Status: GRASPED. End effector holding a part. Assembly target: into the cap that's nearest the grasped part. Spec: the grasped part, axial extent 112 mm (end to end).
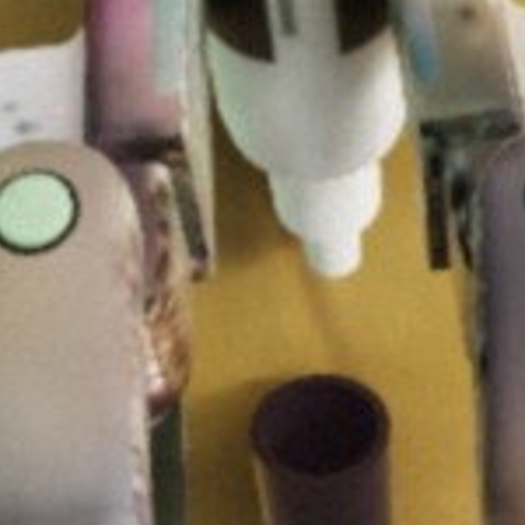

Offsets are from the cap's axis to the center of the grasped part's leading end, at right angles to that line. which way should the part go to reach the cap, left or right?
left
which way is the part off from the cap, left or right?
right
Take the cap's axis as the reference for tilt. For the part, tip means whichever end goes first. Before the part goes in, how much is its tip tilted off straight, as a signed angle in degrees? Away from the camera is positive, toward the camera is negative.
+8°
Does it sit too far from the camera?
Yes.
